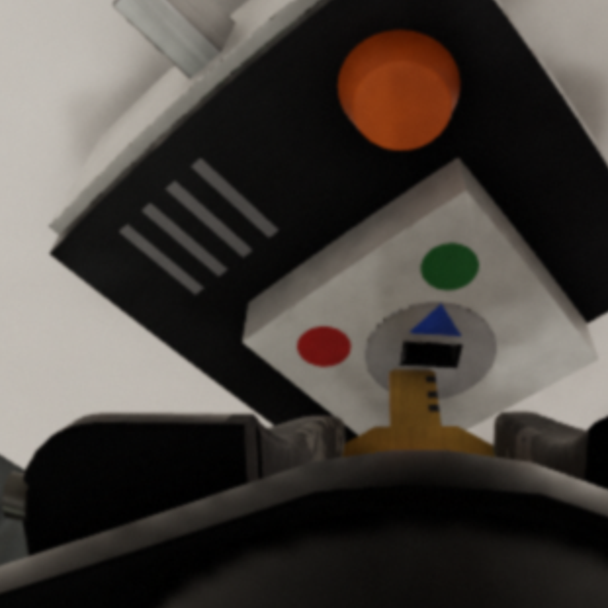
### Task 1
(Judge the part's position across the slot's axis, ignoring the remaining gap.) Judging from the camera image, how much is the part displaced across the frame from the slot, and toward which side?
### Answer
4.7 mm toward the left
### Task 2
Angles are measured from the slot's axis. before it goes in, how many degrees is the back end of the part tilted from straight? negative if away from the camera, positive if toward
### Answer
+13°
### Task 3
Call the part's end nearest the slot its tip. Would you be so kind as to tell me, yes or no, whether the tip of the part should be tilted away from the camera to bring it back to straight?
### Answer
No
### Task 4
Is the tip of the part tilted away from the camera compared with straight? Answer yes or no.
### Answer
yes
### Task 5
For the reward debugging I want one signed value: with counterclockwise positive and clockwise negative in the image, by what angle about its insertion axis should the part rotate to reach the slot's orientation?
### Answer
-6°
